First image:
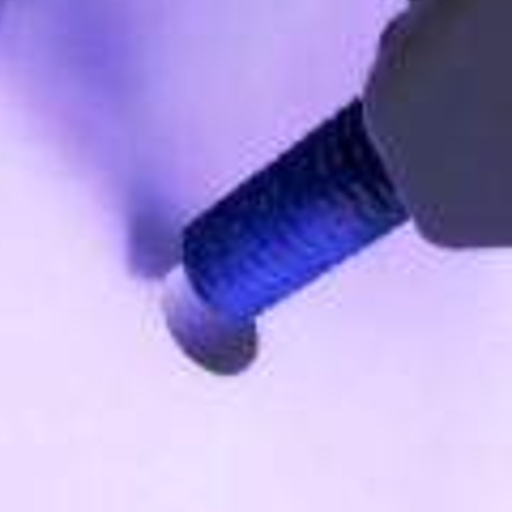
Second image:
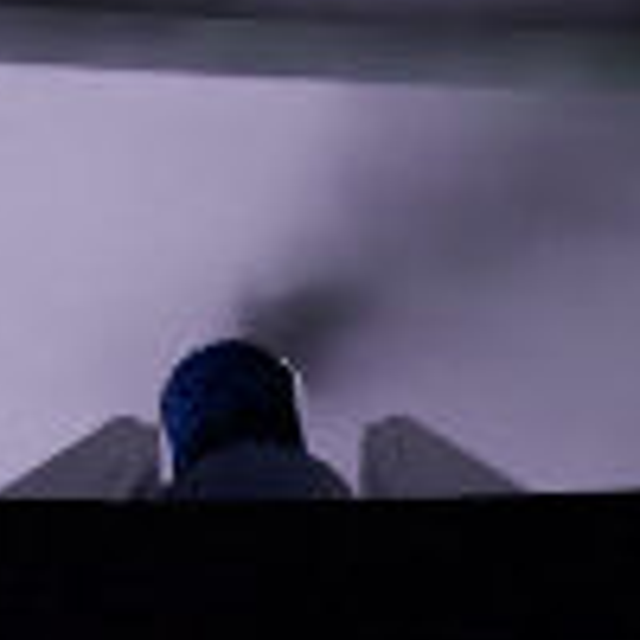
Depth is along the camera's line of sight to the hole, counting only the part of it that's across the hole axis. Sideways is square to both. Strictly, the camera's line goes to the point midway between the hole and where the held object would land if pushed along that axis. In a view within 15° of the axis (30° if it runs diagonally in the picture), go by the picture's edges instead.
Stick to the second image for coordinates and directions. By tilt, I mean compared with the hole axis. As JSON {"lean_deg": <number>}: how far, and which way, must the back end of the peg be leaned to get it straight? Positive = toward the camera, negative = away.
{"lean_deg": 2}
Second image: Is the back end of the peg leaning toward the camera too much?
No
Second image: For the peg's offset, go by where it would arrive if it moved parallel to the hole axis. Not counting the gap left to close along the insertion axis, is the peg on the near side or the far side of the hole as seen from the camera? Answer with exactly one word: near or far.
near
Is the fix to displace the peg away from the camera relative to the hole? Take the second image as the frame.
Yes
